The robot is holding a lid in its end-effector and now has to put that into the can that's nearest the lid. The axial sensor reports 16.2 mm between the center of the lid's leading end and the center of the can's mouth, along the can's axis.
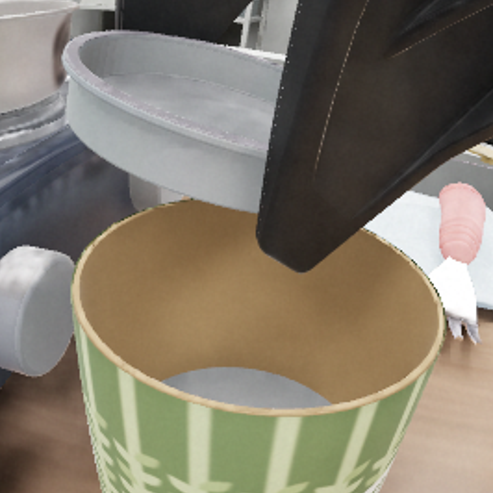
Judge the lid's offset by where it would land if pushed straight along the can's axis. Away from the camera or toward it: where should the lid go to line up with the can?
Toward it
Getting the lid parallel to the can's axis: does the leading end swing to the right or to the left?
Right
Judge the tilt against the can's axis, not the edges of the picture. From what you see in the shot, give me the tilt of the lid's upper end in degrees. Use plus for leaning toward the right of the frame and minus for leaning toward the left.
11°
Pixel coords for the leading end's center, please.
(220, 135)
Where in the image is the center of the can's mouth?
(262, 275)
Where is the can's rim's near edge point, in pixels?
(263, 408)
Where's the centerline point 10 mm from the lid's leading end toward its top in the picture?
(237, 86)
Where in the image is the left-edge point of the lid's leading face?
(74, 95)
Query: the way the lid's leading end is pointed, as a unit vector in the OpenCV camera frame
[-0.39, 0.76, 0.52]
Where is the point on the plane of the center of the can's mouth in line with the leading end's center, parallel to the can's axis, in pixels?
(212, 212)
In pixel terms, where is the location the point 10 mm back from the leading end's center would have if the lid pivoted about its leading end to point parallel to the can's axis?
(227, 84)
